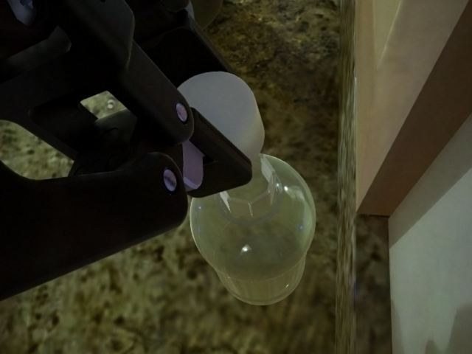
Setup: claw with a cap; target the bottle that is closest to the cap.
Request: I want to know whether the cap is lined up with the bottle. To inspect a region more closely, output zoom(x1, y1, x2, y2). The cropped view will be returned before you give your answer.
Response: zoom(140, 60, 330, 250)
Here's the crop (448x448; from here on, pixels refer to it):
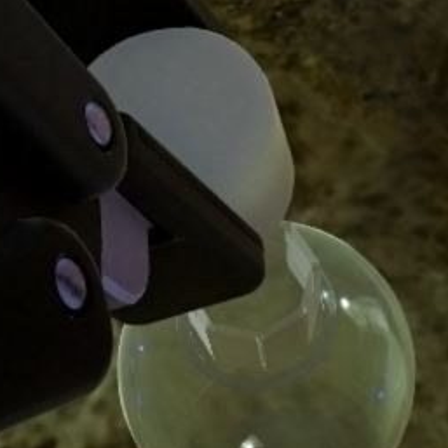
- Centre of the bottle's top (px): [249, 274]
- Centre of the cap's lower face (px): [194, 184]
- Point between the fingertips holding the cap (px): [187, 188]
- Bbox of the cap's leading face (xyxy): [98, 99, 294, 276]
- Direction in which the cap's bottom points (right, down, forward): [0.19, 0.39, 0.90]
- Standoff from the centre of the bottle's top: 24 mm
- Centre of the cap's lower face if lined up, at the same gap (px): [236, 206]
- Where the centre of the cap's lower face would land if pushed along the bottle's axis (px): [212, 254]

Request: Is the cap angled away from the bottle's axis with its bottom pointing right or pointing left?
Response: Right

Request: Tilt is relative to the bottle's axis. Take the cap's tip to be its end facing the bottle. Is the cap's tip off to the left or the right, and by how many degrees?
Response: The right, 5°

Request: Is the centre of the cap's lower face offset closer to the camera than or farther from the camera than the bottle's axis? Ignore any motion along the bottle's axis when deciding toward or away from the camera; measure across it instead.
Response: Farther

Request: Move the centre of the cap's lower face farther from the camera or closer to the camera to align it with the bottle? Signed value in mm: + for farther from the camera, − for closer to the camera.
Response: -5
